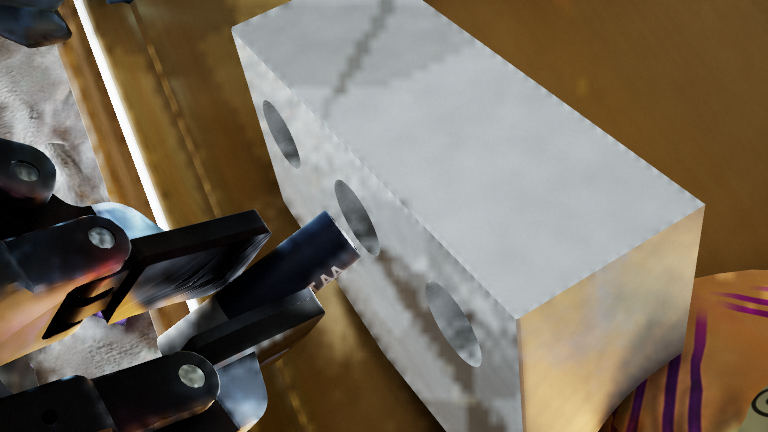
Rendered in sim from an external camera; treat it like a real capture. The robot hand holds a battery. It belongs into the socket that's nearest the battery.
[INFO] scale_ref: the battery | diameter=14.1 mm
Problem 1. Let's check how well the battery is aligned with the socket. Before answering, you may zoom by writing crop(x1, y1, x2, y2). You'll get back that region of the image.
crop(190, 110, 460, 380)
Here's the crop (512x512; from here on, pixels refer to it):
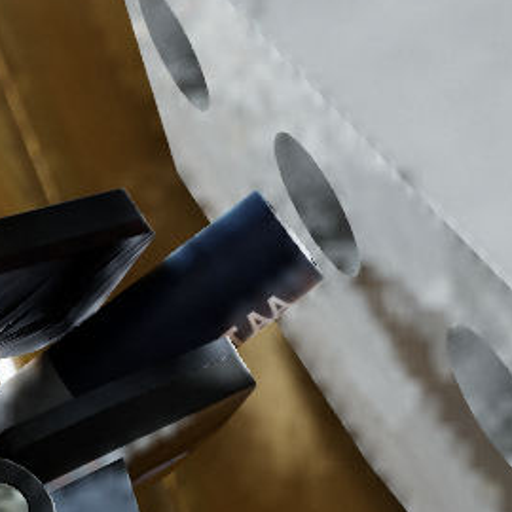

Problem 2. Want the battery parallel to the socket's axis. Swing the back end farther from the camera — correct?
No

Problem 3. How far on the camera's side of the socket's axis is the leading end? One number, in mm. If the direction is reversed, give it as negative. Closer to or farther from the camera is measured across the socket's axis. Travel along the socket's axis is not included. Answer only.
-1.6

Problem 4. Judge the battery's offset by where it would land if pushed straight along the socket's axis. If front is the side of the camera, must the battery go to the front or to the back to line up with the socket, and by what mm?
To the front, 1.6 mm.

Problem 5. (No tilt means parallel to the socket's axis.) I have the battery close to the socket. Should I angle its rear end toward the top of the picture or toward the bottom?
Top

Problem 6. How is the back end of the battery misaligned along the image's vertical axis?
Tilted down
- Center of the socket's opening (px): (316, 204)
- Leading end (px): (293, 232)
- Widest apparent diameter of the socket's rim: 163 px
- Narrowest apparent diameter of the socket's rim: 42 px
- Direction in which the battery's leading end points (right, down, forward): [0.79, -0.61, 0.00]
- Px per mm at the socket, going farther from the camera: 2.1
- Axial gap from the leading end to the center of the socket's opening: 3.8 mm
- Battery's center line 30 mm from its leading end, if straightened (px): (75, 350)
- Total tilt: 18.7 deg
